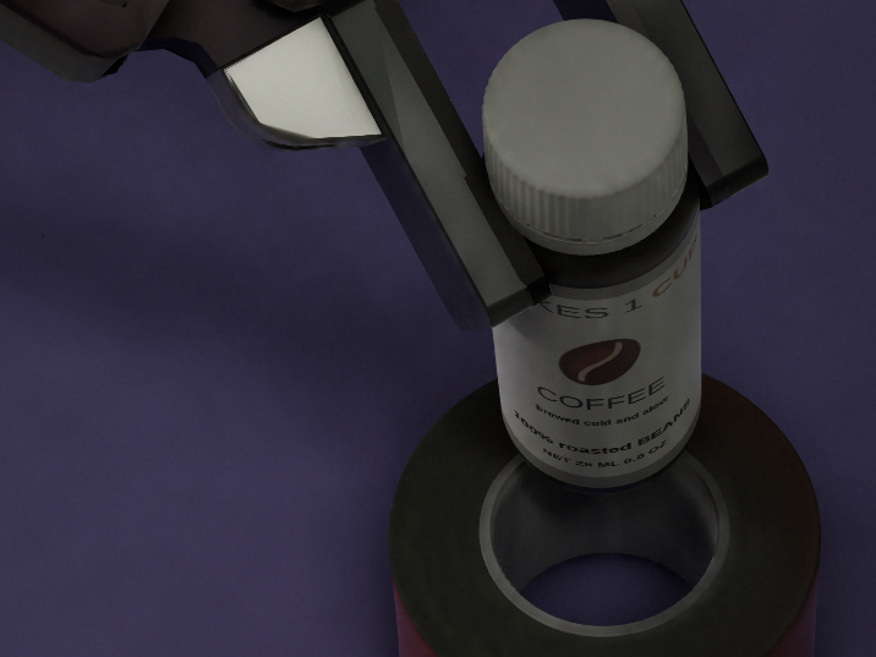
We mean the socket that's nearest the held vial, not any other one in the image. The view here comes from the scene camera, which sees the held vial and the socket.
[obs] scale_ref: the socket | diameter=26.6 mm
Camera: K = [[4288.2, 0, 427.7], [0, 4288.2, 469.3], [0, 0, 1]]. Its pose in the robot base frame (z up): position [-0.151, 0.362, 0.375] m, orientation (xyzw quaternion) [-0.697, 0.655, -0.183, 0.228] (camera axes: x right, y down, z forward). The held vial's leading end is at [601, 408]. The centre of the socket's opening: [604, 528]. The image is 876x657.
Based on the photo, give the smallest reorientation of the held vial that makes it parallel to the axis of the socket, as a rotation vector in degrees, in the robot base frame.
[0, 11, 0]

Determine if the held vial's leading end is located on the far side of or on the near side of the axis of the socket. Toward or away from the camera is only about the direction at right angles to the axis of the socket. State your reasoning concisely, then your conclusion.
Bottom at [601, 408], socket at [604, 528]
Gap along the axis ≈ 4.2 mm
Pushed straight in, it lands at [601, 428]
Its miss has a component of 100.3 px to the far side
Scale that way ≈ 6.95 px/mm
Offset = 100.3 / 6.95 = 14.4 mm
Answer: Far side

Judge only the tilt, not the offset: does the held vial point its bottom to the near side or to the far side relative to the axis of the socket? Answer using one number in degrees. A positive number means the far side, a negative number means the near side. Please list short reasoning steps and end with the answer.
Bottom at [601, 408]
50 mm back along its center line: [590, 224]
If it were straight, that would be at [596, 150]
The difference has a component of 69.4 px to the near side
At about 7.24 px/mm, that's 69.4 / 7.24 = 9.6 mm
Its upper end leans asin(9.6 / 50) = 11° that way, so its bottom points to the far side
Answer: 11

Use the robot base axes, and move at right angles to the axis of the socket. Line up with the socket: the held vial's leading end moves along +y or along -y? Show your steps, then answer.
Move right ≈ 0.1 mm, along [0.07, -1.00, 0.00]
Move to the far side ≈ -14.4 mm, along [1.00, 0.07, 0.00]
y: 0.1 × -1.0 + -14.4 × 0.07 = -1.1 mm
Answer: -y

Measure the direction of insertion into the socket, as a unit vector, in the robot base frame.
[0.00, 0.00, -1.00]

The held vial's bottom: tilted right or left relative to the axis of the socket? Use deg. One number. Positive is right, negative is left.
1

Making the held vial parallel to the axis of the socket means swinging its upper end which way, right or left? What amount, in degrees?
Right, 1°

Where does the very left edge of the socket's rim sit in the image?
[491, 530]

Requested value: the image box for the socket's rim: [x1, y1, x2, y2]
[493, 435, 716, 623]

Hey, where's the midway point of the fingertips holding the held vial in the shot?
[613, 253]

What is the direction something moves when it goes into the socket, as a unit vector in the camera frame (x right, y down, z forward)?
[0.04, 0.56, 0.83]

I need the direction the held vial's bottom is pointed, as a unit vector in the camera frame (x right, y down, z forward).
[0.06, 0.39, 0.92]
